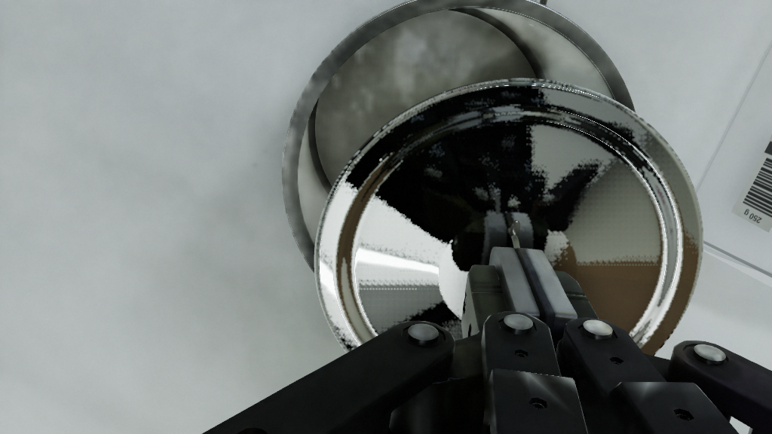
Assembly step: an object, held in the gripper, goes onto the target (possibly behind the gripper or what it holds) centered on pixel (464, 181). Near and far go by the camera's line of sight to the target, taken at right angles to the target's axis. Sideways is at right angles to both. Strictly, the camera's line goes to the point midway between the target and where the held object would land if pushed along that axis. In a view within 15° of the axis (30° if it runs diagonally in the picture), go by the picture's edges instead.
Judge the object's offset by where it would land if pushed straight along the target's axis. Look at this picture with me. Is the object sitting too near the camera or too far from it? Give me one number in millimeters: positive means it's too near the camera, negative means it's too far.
-23 mm
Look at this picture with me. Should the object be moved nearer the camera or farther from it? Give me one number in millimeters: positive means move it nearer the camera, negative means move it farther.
+23 mm
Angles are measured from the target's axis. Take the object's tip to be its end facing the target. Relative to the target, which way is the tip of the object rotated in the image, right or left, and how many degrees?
Right, 7.1 degrees
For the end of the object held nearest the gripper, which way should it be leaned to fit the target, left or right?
right
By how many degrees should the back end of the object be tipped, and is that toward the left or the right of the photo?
7.1°, toward the right.
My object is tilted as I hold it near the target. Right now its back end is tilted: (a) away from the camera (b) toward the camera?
a
